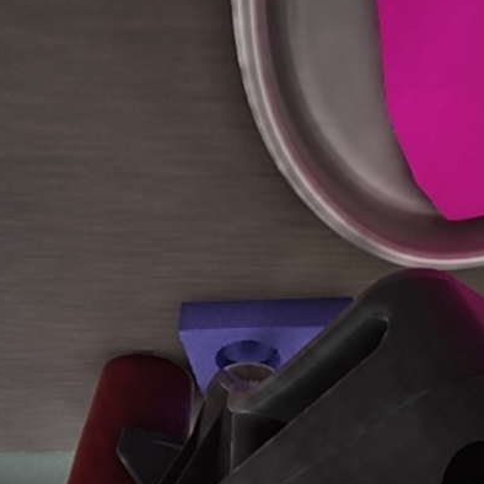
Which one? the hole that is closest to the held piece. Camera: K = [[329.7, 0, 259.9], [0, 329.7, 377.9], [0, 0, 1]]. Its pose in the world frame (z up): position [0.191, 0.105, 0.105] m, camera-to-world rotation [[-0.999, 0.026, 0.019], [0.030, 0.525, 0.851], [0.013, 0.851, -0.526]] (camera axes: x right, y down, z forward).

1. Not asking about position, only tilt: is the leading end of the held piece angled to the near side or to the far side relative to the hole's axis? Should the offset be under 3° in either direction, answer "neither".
Far side

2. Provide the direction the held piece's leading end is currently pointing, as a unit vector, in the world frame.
[0.03, 0.14, -0.99]

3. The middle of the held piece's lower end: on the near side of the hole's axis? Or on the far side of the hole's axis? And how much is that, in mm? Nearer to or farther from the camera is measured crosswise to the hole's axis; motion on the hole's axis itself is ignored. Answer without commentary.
Near side, 1 mm

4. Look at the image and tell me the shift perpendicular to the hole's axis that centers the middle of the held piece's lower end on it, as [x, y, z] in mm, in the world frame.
[0.0, 0.6, 0.0]

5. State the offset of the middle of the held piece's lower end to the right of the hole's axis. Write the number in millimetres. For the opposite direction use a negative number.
0

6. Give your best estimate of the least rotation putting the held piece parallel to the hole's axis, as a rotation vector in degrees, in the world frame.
[-8, 2, 0]

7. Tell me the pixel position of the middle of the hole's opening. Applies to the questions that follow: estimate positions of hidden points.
(248, 360)

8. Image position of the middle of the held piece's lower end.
(247, 384)

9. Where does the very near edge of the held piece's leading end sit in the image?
(247, 361)

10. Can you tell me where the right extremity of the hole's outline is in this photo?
(280, 361)

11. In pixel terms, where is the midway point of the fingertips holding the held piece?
(248, 386)

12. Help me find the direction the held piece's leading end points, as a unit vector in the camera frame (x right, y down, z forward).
[-0.04, -0.77, 0.64]

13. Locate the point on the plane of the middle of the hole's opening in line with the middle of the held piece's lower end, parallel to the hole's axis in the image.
(248, 360)
